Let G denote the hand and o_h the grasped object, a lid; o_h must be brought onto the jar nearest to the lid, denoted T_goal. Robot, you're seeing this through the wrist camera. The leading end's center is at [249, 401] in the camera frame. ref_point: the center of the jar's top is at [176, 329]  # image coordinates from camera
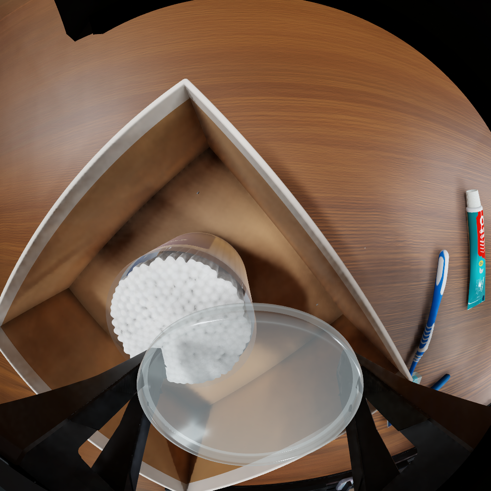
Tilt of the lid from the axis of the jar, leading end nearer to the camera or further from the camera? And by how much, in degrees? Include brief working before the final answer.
Leading end at [249, 401]
10 mm back along its center line: [249, 422]
If it were straight, that would be at [251, 422]
The difference has a component of 0.5 px further from the camera
At about 1.88 px/mm, that's 0.5 / 1.88 = 0.3 mm
Its back end leans asin(0.3 / 10) = 2° that way, so its leading end points nearer to the camera
So: 2° nearer

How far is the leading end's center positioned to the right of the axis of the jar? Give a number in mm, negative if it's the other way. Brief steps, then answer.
Leading end at [249, 401], jar at [176, 329]
Gap along the axis ≈ 36.7 mm
Pushed straight on, it lands at [245, 348]
Its miss has a component of 71.1 px to the right
Scale that way ≈ 2.1 px/mm
Offset = 71.1 / 2.1 = 33.9 mm
So: 33.9

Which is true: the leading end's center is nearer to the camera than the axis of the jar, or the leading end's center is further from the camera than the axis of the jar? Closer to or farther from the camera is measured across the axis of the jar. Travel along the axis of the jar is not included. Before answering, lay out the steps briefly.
Leading end at [249, 401], jar at [176, 329]
Gap along the axis ≈ 36.7 mm
Pushed straight on, it lands at [245, 348]
Its miss has a component of 8.4 px further from the camera
Scale that way ≈ 1.75 px/mm
Offset = 8.4 / 1.75 = 4.8 mm
So: further
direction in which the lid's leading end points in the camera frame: [0.02, -0.17, 0.98]
